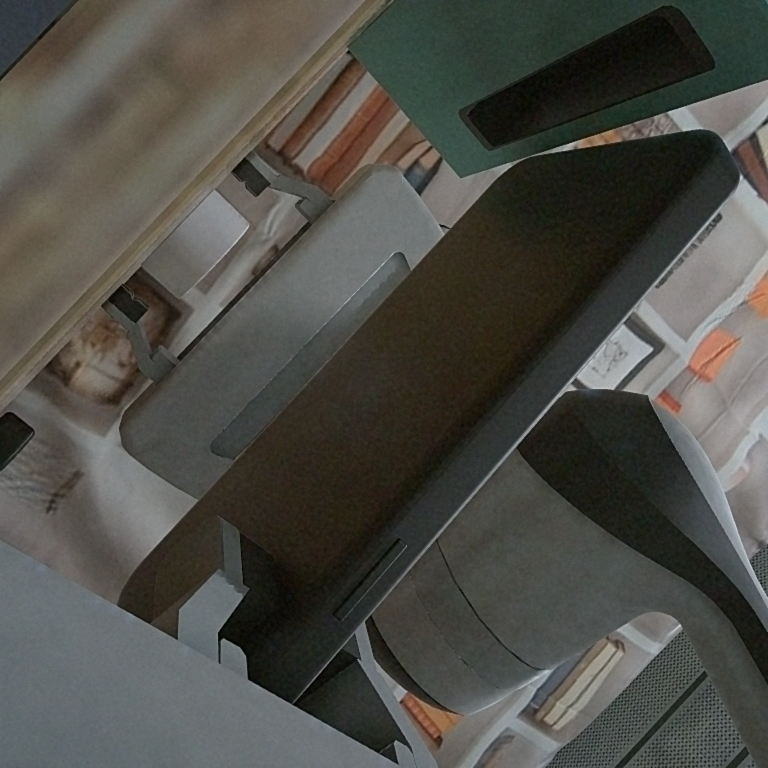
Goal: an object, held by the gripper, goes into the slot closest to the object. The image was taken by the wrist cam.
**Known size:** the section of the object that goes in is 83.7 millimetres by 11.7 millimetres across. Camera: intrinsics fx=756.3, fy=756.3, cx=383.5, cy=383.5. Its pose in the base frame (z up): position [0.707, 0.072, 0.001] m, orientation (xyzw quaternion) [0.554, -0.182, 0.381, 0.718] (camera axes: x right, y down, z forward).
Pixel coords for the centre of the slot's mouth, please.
[558, 94]

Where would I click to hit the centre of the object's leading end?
[617, 158]

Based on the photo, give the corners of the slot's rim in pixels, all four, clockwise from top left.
[462, 110], [661, 10], [701, 70], [493, 147]

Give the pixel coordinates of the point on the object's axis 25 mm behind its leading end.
[552, 229]

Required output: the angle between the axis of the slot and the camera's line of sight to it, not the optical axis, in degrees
57

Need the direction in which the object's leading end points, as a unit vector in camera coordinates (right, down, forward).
[0.67, -0.73, 0.13]

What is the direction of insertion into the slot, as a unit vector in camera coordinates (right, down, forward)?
[0.64, -0.75, 0.16]

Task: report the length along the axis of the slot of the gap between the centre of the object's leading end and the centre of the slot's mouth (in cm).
0.5

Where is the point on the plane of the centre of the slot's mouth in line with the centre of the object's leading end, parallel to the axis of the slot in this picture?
[628, 145]

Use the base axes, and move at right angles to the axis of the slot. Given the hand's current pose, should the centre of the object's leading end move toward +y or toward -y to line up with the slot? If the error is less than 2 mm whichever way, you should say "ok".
-y

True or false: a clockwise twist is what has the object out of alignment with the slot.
True

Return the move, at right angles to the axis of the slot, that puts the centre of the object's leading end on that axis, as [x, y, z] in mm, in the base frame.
[0.0, -9.7, -19.7]

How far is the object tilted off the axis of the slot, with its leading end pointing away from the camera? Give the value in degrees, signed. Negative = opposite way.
-2

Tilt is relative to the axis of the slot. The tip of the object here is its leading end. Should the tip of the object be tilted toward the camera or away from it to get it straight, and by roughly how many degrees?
Away from the camera, 2°

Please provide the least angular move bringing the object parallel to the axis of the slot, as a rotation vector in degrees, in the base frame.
[0, 1, -2]
